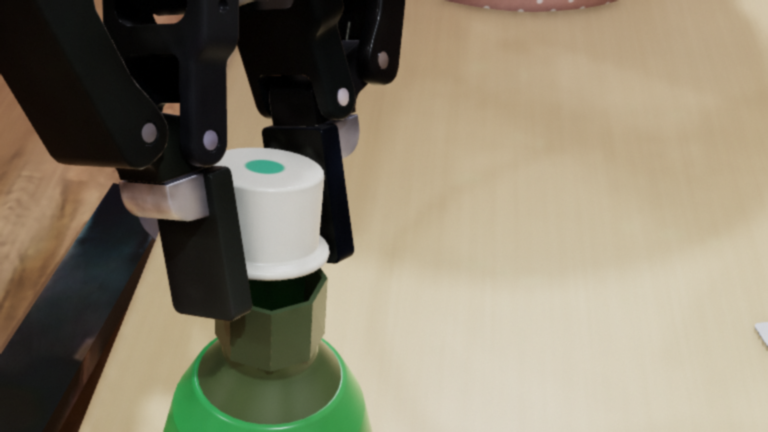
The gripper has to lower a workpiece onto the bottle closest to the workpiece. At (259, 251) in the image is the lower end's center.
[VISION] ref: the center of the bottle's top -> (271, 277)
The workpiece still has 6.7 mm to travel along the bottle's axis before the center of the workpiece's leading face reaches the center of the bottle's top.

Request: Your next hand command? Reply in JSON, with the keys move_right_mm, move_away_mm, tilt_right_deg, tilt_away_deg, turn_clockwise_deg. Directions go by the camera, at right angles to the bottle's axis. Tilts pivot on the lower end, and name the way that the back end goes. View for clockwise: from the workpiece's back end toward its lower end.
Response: {"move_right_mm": 3.1, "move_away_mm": -2.6, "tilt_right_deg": -3, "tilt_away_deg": -14, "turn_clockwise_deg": 0}
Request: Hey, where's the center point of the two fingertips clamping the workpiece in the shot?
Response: (268, 285)
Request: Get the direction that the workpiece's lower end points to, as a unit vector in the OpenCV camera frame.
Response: [-0.10, 0.92, 0.38]
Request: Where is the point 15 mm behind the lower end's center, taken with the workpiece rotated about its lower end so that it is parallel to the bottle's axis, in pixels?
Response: (259, 204)
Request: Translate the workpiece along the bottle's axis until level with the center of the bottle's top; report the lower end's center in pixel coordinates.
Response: (259, 271)
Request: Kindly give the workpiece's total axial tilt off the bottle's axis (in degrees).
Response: 13.9
